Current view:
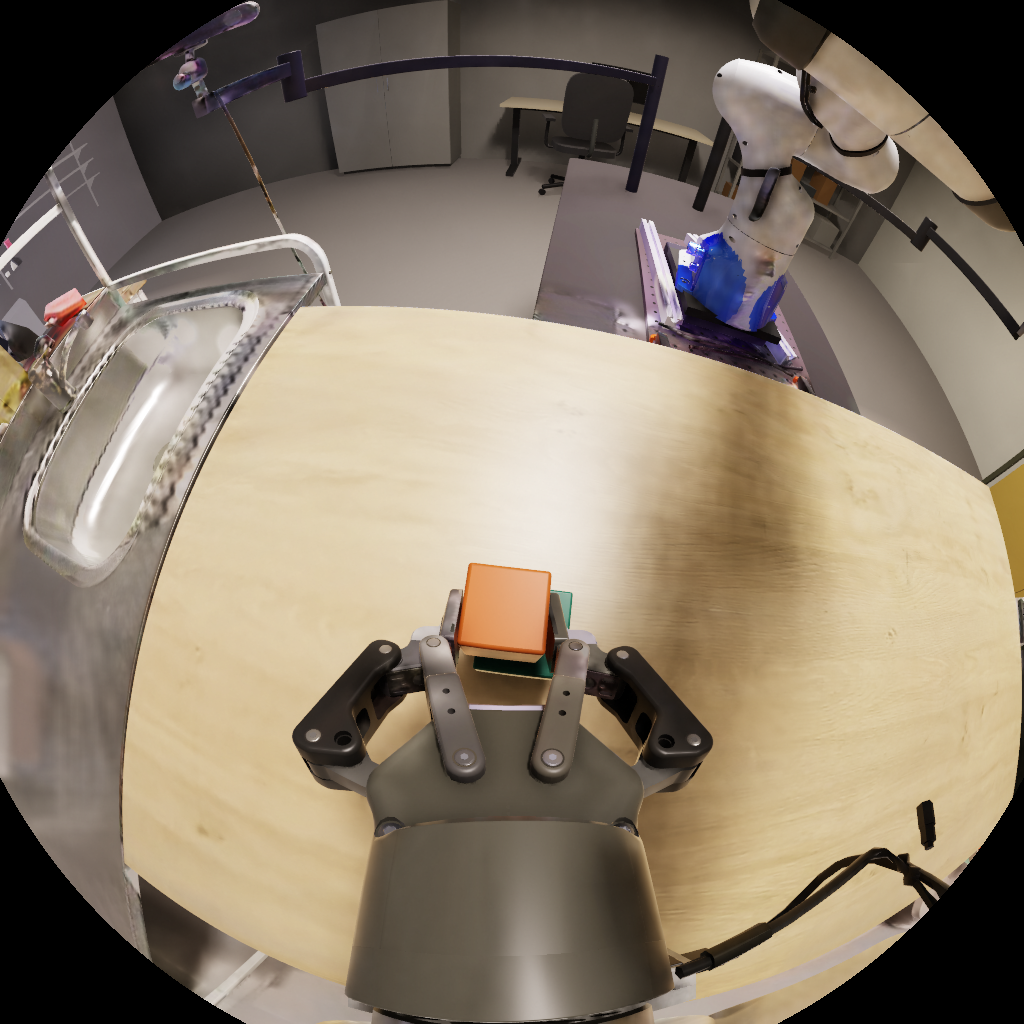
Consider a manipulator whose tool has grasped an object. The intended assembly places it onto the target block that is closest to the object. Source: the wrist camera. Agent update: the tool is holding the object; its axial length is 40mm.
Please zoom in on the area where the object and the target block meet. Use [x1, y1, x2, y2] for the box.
[400, 530, 650, 780]
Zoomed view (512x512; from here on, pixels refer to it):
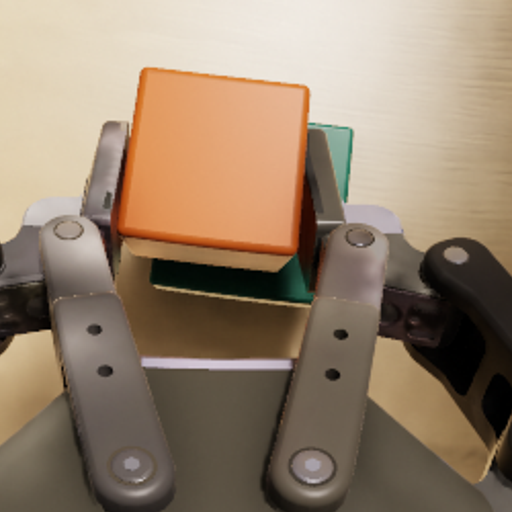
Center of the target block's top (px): (255, 205)
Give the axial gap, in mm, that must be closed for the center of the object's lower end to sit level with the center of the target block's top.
Hard to tell from nearly end-on: roughly 0 to 17 mm. A side view would help.
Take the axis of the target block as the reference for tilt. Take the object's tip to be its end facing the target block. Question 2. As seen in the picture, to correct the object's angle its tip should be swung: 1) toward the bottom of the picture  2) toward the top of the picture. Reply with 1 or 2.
2
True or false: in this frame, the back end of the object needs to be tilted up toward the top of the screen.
False
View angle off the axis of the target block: 9 degrees
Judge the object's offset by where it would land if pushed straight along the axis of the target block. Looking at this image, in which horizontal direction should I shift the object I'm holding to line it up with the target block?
To the right.
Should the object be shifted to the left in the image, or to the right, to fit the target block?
It should be shifted to the right.
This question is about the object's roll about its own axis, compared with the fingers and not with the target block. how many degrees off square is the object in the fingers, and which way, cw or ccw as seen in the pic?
5° cw
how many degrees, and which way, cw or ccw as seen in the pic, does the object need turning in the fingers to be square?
5° ccw
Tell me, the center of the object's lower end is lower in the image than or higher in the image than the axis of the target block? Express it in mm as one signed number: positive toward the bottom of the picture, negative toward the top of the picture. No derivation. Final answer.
-2.8
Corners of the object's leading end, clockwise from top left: (149, 114), (292, 131), (279, 272), (129, 255)
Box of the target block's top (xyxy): [147, 102, 355, 308]
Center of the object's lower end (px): (212, 192)
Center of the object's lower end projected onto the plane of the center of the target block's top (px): (212, 194)
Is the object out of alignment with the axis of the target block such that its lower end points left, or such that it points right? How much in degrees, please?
0 degrees
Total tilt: 3 degrees
